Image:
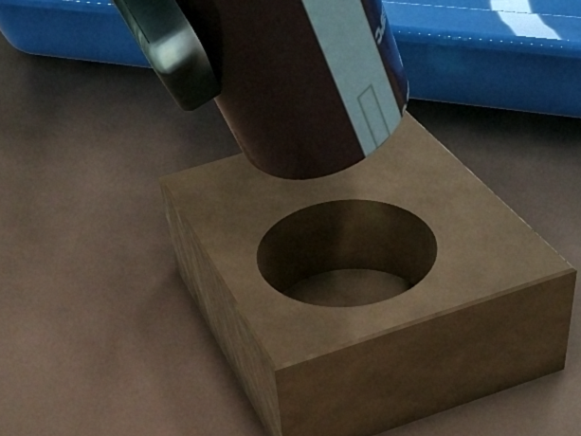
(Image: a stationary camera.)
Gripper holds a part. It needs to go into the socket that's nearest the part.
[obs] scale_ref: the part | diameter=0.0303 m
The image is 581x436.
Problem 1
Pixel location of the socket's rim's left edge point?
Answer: (256, 256)

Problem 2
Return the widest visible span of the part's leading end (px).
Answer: 180 px

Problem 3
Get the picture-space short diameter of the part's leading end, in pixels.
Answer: 118 px

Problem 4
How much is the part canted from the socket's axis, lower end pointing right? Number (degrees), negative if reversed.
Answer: 15

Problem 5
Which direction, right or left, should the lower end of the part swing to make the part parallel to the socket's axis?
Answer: Left

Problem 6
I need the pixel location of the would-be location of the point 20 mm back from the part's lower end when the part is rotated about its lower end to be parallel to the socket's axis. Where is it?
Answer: (316, 2)

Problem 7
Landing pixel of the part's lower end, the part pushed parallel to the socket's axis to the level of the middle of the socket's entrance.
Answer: (331, 239)

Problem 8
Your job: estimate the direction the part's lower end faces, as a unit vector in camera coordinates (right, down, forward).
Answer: [0.38, 0.52, 0.76]

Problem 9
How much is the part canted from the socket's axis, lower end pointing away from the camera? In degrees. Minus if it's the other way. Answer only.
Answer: 14

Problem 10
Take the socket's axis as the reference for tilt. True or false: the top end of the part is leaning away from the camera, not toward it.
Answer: False

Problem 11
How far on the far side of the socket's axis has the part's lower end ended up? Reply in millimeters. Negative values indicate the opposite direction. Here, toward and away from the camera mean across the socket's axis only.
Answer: 4

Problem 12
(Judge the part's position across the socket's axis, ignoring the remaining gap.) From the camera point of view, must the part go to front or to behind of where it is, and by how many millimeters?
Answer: To front, 4 mm

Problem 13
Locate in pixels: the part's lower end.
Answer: (323, 114)

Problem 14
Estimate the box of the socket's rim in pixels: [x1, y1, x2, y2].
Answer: [257, 199, 437, 307]

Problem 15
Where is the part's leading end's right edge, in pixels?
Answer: (410, 89)

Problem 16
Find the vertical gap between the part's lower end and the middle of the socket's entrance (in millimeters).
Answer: 26 mm

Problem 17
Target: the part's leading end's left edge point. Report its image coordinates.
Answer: (241, 138)

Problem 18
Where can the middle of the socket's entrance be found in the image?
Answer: (345, 250)
